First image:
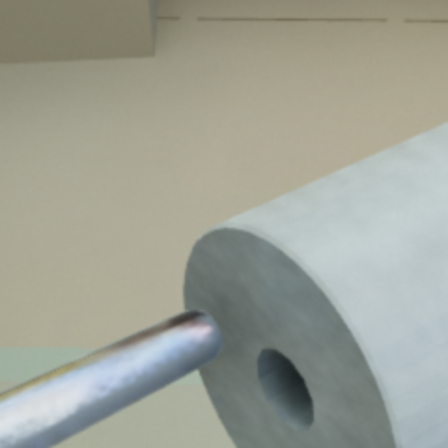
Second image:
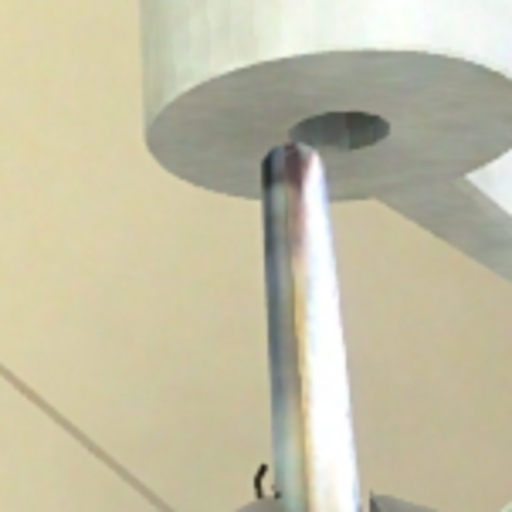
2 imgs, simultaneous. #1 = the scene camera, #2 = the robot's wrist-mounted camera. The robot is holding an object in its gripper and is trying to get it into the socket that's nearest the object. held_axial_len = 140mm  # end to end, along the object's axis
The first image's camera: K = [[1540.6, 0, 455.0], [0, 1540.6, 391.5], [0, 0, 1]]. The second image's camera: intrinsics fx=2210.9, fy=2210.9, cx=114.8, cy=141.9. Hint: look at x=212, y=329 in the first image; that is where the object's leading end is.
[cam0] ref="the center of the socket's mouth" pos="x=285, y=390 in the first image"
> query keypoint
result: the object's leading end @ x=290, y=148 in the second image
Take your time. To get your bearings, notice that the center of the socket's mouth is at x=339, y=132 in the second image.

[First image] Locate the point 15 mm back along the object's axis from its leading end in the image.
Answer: x=108, y=380
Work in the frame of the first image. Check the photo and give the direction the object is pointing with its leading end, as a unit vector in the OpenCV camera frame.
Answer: [0.73, -0.42, 0.54]
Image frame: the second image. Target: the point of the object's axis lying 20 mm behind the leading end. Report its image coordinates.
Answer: x=303, y=322
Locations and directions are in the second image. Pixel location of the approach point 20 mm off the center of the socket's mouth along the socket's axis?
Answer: x=352, y=297
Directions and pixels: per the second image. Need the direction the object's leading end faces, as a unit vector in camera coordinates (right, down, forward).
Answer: [-0.04, -0.92, 0.39]
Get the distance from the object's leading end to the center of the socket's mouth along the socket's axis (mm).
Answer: 6
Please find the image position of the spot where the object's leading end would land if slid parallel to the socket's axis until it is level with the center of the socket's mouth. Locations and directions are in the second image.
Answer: x=287, y=102
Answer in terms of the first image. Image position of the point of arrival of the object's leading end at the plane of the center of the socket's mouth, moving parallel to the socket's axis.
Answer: x=249, y=311
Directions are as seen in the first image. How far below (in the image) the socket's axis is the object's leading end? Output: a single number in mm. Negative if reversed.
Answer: -11
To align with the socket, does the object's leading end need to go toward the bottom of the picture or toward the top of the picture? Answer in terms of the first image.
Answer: down
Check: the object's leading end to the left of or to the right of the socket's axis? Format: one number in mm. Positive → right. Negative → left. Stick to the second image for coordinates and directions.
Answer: -6
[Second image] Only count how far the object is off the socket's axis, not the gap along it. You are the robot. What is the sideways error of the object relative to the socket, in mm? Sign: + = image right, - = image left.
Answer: -6 mm
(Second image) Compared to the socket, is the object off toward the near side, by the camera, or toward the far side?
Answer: Toward the near side, 9 mm.
